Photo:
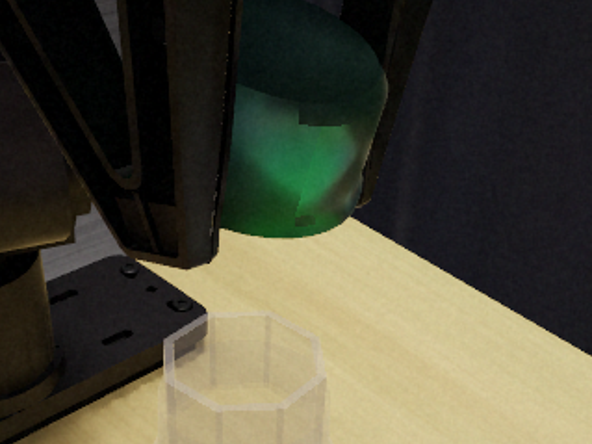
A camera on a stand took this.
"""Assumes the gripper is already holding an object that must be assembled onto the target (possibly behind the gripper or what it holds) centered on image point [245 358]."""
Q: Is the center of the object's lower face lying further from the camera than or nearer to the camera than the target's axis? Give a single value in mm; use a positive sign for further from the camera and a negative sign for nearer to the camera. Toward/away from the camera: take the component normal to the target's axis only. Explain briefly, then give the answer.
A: Bottom at (247, 163), target at (245, 358)
Gap along the axis ≈ 26.5 mm
Pushed straight on, it lands at (246, 317)
Its miss has a component of 40.8 px further from the camera
Scale that way ≈ 4.05 px/mm
Offset = 40.8 / 4.05 = 10.1 mm
Answer: +10.1

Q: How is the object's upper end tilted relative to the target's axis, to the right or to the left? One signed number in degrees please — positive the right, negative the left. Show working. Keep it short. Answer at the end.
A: Bottom at (247, 163)
10 mm back along its center line: (263, 100)
If it were straight, that would be at (248, 94)
The difference has a component of 14.6 px to the right
At about 7.72 px/mm, that's 14.6 / 7.72 = 1.9 mm
Its upper end leans asin(1.9 / 10) = 11° that way, so its bottom points to the left
Answer: +11

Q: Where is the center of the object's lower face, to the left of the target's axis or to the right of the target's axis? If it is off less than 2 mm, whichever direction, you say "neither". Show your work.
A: Bottom at (247, 163), target at (245, 358)
Gap along the axis ≈ 26.5 mm
Pushed straight on, it lands at (246, 317)
Its miss has a component of 0.6 px to the right
Scale that way ≈ 6.67 px/mm
Offset = 0.6 / 6.67 = 0.1 mm
Answer: neither

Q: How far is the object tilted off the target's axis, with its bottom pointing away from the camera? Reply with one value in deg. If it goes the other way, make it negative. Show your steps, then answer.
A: Bottom at (247, 163)
10 mm back along its center line: (263, 100)
If it were straight, that would be at (248, 94)
The difference has a component of 3.2 px nearer to the camera
At about 3.4 px/mm, that's 3.2 / 3.4 = 0.9 mm
Its upper end leans asin(0.9 / 10) = 5° that way, so its bottom points further from the camera
Answer: +5
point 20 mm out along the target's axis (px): (246, 243)
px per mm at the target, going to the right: 6.8
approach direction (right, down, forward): [-0.14, 0.73, 0.67]
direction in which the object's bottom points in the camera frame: [-0.33, 0.64, 0.69]
